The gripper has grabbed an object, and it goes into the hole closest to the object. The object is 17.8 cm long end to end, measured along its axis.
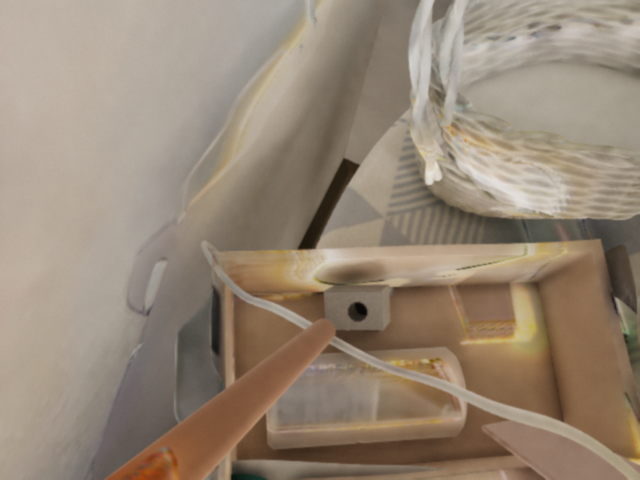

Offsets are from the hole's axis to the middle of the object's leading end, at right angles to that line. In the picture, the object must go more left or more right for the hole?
More left

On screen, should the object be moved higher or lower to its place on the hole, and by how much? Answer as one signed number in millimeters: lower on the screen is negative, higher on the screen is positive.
-8.9 mm

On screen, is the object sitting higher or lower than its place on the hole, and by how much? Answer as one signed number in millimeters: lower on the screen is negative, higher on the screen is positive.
+8.9 mm

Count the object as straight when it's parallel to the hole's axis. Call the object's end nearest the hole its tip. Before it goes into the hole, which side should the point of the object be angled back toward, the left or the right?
It should be angled back toward the right.

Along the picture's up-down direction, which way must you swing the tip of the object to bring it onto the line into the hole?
Upward
